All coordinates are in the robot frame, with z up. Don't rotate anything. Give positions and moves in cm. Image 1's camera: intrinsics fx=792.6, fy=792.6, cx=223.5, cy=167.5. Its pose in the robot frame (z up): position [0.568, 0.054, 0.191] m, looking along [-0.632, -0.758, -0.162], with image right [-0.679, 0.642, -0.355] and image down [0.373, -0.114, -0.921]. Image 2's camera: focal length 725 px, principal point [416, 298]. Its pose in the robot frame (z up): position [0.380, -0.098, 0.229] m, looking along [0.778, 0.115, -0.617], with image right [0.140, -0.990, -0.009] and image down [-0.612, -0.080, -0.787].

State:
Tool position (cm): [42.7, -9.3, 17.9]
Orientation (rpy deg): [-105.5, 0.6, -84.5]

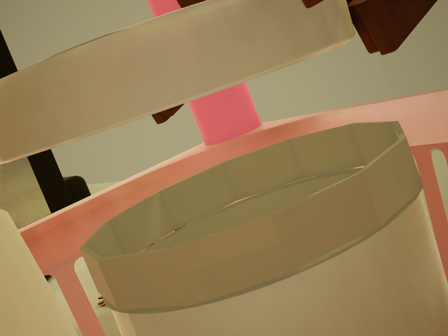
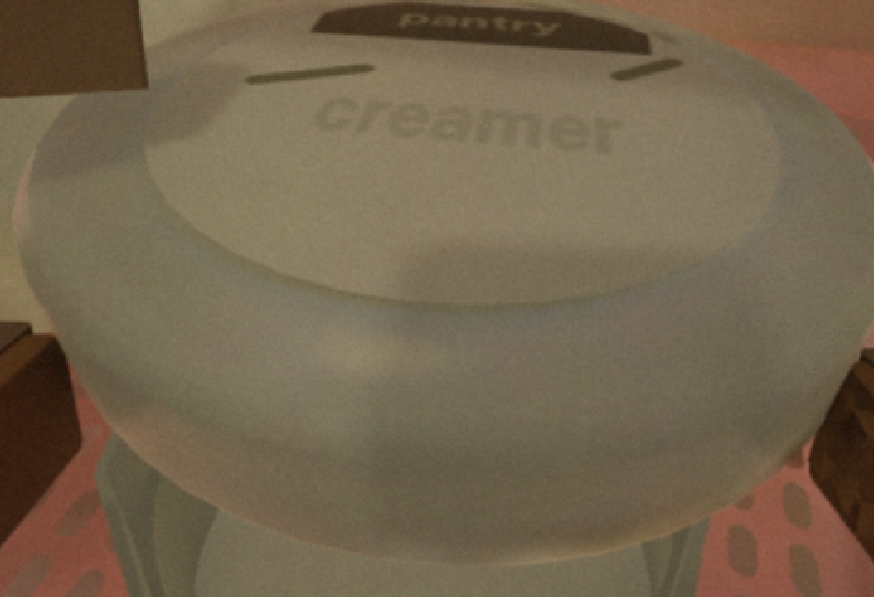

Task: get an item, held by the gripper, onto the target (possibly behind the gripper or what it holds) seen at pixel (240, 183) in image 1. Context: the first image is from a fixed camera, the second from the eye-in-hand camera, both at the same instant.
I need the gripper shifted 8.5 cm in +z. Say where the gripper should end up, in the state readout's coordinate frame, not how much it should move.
[42.7, -9.3, 26.4]
